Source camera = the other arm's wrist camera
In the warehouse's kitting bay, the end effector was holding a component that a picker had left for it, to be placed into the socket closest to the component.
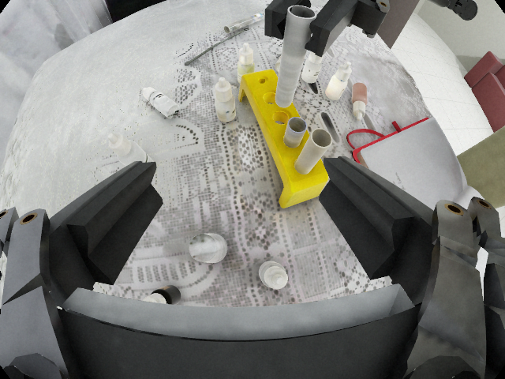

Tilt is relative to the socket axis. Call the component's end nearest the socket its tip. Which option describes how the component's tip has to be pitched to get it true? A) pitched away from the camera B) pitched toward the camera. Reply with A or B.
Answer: B
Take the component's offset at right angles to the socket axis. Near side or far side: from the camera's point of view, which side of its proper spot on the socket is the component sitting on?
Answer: Far side
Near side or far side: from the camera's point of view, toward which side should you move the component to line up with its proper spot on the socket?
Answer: Near side
